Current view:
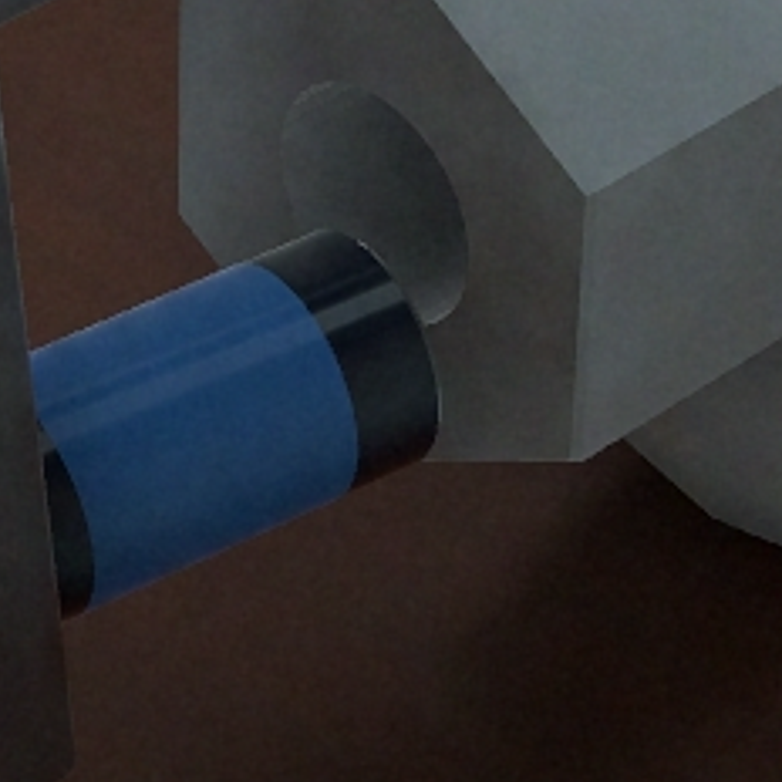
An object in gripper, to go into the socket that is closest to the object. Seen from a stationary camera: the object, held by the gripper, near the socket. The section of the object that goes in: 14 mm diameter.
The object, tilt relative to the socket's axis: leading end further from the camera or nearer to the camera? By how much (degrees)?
nearer, 8.2 degrees
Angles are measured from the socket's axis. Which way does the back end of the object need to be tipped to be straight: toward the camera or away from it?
The back end needs to be tipped toward the camera.
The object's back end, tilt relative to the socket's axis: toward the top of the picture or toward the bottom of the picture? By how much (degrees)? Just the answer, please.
up, 5.8 degrees
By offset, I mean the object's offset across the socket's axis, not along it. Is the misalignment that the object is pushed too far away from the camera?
No
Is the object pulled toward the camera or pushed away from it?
pulled
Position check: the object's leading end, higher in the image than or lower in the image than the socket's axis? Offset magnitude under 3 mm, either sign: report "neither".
lower
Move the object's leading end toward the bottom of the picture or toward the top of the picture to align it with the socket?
up
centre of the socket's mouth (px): (373, 204)
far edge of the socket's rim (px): (308, 243)
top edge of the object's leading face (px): (346, 228)
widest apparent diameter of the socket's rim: 265 px
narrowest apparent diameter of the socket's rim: 153 px
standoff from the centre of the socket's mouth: 7.9 mm
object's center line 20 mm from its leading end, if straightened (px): (131, 488)
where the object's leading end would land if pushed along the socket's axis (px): (494, 276)
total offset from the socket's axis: 9.7 mm
